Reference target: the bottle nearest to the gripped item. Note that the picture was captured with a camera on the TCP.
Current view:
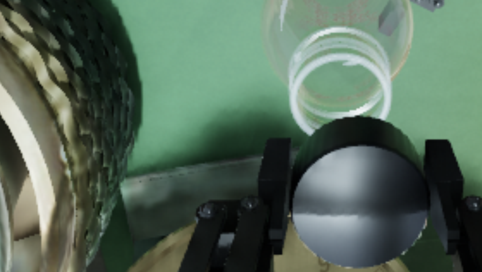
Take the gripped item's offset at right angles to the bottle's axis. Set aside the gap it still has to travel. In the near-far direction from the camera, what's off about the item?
It's too far from the camera.
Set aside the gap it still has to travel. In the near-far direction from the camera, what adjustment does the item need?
Move it nearer the camera.
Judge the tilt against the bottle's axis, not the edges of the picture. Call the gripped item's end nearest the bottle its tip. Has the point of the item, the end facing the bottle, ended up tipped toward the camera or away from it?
Away from it
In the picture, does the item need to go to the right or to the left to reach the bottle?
It needs to go to the left.
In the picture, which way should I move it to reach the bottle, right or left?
left
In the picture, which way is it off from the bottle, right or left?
right
